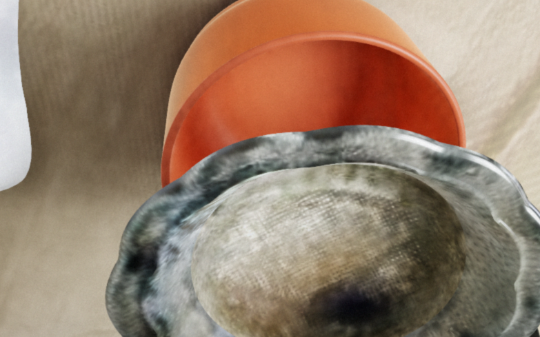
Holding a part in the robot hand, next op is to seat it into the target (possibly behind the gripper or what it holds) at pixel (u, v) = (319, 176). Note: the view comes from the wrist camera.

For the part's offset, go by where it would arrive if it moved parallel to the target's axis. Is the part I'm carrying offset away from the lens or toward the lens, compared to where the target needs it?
It's offset away from the lens.
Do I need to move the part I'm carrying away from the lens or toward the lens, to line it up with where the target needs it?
I need to move it toward the lens.
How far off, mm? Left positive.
1.5 mm
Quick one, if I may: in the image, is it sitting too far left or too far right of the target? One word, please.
left
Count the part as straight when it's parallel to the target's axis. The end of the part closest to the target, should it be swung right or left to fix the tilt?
It should be swung left.
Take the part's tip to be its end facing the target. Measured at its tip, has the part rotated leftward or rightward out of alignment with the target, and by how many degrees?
Rightward, 7°
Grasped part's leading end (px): (325, 219)
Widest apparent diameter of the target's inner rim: 293 px
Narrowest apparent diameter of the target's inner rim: 234 px
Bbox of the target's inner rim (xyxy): [170, 41, 458, 280]
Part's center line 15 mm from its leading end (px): (329, 264)
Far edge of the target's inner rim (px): (346, 273)
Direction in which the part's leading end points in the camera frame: [-0.08, -0.63, 0.77]
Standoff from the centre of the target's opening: 0.84 cm
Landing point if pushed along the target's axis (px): (319, 198)
